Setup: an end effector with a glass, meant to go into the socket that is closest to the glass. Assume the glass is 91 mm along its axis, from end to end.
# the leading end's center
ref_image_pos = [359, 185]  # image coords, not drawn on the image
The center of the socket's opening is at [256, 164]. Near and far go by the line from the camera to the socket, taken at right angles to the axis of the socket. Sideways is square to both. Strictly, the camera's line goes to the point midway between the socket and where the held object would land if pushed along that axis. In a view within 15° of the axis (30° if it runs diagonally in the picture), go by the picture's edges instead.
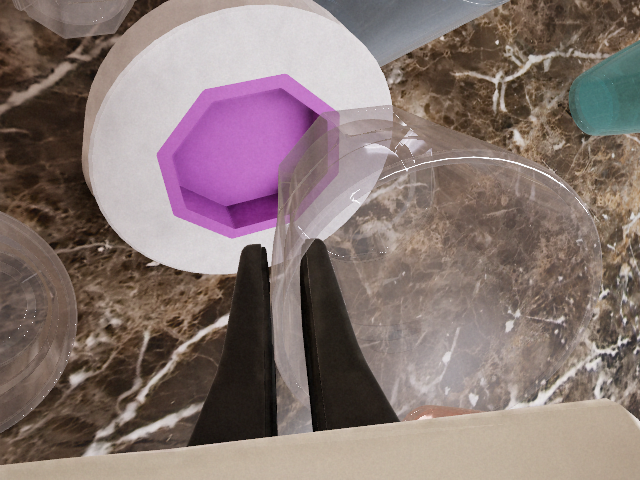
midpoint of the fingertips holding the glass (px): [283, 257]
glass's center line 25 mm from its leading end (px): [374, 210]
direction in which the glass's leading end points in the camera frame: [-0.15, -0.45, 0.88]
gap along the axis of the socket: 34 mm
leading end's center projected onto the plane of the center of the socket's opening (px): [326, 140]

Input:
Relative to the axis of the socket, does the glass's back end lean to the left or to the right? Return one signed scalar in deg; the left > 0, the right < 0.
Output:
4

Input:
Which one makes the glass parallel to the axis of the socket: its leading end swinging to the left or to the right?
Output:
left

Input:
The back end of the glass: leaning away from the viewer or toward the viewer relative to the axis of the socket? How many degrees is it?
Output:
toward, 21 degrees

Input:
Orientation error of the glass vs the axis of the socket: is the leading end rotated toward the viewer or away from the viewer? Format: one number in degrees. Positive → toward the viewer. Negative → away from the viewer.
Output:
-21
